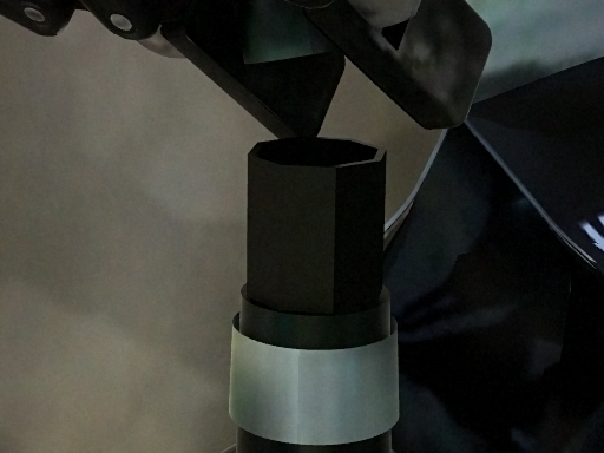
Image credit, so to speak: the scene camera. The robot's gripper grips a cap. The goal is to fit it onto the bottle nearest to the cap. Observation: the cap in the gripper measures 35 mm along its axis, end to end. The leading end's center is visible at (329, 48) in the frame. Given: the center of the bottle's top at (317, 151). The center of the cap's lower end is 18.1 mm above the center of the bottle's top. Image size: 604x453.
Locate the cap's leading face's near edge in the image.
(327, 52)
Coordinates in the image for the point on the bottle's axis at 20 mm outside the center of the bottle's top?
(319, 39)
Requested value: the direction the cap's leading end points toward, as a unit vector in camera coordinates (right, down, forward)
[0.18, 0.97, 0.14]
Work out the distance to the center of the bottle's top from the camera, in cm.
28.8 cm
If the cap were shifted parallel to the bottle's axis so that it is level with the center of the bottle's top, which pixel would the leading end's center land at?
(327, 147)
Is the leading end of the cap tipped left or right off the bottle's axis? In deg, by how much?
11° right
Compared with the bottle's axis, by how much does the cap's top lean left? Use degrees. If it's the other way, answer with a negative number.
11
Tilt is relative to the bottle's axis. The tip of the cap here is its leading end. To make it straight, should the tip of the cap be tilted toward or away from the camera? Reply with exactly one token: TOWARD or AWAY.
AWAY
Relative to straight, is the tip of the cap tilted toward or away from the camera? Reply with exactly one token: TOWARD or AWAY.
TOWARD
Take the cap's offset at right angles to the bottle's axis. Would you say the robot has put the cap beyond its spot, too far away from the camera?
Yes
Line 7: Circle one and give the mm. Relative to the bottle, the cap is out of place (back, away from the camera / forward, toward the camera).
Back, away from the camera, 2.9 mm
